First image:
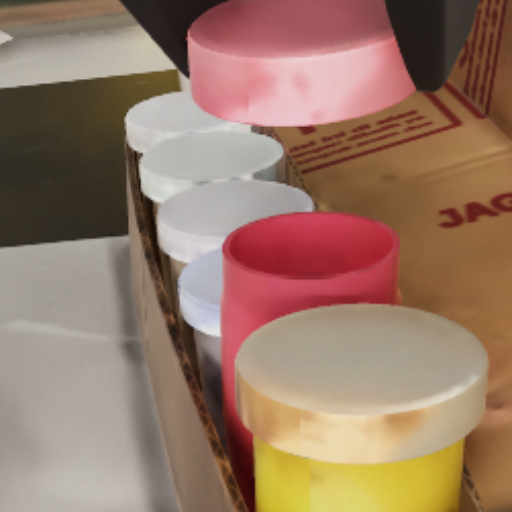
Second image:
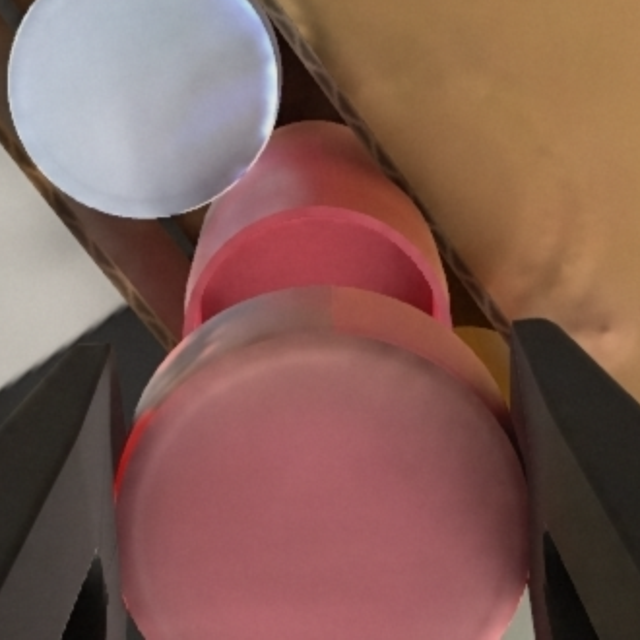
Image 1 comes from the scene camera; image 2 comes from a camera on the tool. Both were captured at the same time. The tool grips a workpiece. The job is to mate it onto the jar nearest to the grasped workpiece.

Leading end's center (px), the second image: (322, 475)
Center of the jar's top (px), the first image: (310, 243)
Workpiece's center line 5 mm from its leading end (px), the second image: (322, 508)
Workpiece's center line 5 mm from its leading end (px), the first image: (305, 46)
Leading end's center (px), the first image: (305, 83)
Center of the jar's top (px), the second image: (317, 339)

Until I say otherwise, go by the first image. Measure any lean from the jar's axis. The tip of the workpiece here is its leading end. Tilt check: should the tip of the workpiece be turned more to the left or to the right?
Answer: left
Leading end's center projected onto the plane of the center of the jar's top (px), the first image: (303, 249)
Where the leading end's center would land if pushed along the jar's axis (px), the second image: (318, 364)

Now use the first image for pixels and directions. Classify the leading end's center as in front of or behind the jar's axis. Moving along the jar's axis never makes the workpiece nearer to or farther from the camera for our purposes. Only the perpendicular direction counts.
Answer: In front

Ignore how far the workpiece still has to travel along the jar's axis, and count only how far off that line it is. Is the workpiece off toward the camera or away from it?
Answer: toward
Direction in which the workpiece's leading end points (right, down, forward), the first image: [0.15, 0.81, 0.56]

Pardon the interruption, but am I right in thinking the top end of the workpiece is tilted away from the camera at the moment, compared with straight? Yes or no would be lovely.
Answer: No

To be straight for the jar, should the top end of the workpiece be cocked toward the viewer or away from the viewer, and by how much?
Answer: Away from the viewer, 3°
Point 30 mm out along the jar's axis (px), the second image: (321, 480)
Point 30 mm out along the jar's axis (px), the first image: (313, 32)
